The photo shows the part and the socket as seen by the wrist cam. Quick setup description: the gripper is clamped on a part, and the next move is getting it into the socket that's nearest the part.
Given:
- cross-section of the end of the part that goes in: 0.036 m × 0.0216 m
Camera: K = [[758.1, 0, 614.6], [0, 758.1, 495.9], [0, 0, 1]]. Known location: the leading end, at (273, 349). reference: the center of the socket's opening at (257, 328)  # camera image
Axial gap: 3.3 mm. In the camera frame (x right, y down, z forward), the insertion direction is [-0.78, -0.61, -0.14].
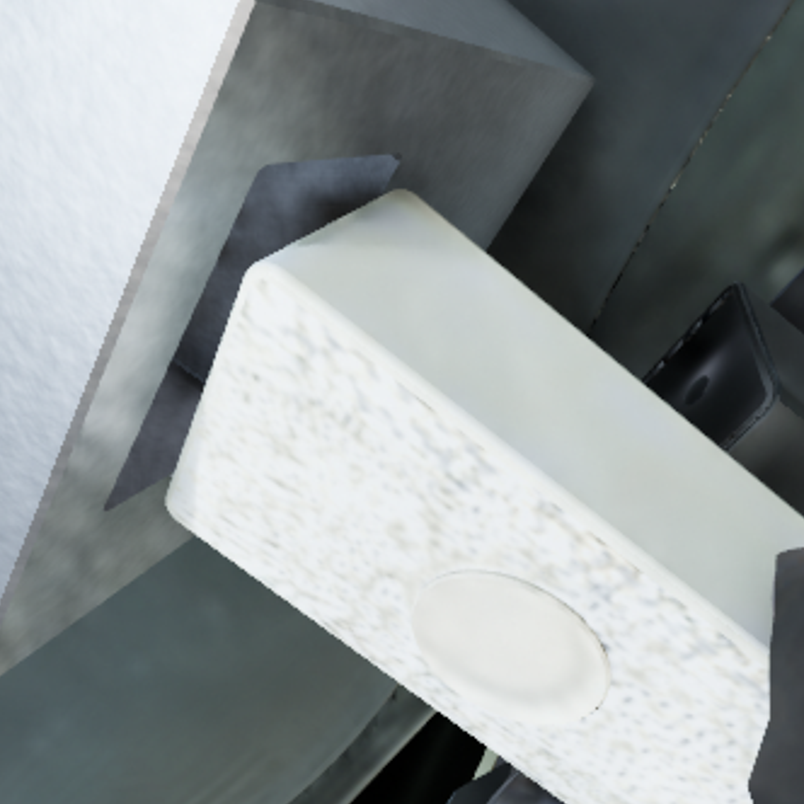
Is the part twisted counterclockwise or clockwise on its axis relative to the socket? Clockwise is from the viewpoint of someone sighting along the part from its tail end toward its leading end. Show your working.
Across its leading end, its midline runs from (194, 403) to (336, 306)
Matched to the socket, that would run from (202, 384) to (327, 322)
So it's rolled about 13° counterclockwise
Answer: counterclockwise

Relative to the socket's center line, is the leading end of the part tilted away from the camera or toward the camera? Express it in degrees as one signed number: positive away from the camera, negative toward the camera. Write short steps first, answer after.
If it were straight, the part would be seen about 73° from end-on
It's seen about 75° from end-on
Its tail end leans 75 - 73 = 2° away from the camera, so its leading end points toward the camera
Answer: -2

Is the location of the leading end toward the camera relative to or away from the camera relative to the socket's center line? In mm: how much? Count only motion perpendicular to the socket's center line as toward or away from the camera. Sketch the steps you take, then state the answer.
Leading end at (273, 349), socket at (257, 328)
Gap along the axis ≈ 3.3 mm
Pushed straight in, it lands at (244, 327)
Its miss has a component of 10.4 px toward the camera
Scale that way ≈ 3.67 px/mm
Offset = 10.4 / 3.67 = 2.8 mm
Answer: toward, 2.8 mm

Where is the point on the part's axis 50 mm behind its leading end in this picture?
(664, 645)

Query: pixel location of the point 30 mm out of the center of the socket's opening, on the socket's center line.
(496, 509)

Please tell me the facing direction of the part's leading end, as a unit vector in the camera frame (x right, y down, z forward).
[-0.77, -0.61, -0.17]

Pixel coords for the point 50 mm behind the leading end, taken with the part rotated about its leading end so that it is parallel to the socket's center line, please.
(668, 646)
